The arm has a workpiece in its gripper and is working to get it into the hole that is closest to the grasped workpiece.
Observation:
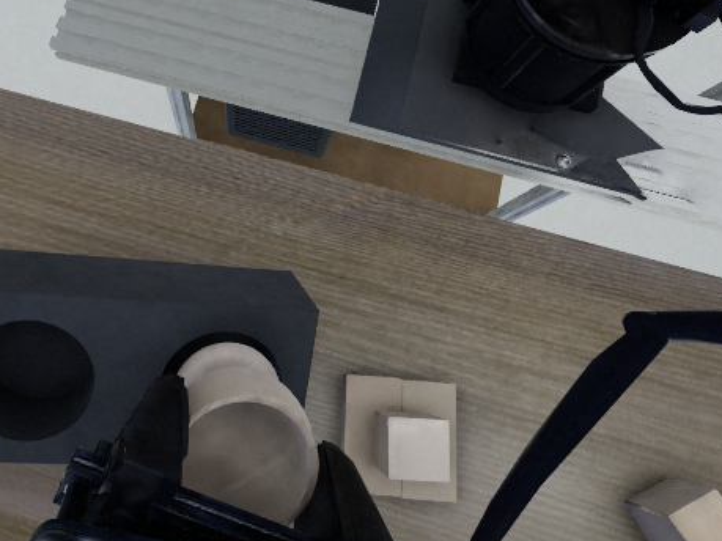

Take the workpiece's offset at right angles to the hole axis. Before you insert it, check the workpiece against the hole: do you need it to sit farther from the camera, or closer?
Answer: Farther

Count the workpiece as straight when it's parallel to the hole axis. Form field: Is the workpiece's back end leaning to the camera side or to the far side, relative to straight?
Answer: The back end leans 7° to the camera side.

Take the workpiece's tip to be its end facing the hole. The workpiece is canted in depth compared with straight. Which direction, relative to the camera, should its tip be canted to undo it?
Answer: Toward the camera

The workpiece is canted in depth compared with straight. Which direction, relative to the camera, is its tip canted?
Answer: Away from the camera

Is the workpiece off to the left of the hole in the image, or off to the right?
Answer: It's off to the right.

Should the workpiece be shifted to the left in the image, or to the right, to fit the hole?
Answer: It should be shifted to the left.
